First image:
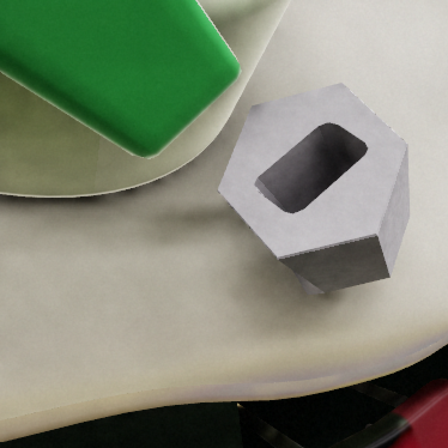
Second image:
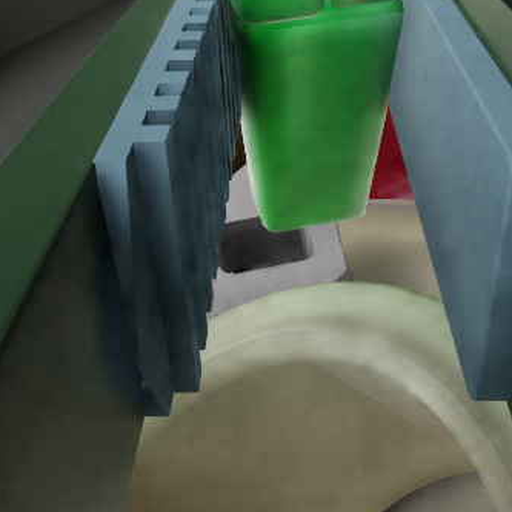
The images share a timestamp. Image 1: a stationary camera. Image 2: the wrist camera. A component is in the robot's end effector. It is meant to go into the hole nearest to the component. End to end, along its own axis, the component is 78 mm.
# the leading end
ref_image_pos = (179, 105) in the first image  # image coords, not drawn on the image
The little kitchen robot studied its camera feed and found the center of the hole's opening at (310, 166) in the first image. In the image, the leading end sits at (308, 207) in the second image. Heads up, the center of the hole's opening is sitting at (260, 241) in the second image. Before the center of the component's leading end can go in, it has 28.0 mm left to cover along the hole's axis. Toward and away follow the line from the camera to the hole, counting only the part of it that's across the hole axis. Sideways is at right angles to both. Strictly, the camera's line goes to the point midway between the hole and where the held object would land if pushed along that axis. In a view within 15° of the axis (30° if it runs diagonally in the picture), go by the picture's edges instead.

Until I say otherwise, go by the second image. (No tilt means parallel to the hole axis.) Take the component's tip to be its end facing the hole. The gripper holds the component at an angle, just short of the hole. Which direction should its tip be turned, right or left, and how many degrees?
Right, 3.9 degrees

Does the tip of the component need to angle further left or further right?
Further right

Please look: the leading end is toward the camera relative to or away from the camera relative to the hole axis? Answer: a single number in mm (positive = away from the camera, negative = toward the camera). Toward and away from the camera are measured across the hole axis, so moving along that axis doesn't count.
-5.9

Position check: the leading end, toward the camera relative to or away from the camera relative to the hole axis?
toward

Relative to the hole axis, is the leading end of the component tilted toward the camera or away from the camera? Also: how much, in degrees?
away, 1.2 degrees

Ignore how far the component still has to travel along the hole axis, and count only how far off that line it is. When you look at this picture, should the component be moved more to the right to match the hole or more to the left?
left

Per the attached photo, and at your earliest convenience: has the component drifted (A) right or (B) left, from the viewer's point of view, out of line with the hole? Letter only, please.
A
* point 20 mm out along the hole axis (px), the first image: (279, 109)
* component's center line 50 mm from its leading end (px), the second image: (316, 67)
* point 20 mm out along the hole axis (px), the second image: (250, 210)
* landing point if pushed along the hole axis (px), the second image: (313, 252)
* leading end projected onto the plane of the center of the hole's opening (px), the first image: (255, 186)

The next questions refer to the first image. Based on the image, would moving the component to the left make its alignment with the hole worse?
Yes

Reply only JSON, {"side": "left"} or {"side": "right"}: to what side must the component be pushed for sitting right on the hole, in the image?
{"side": "right"}
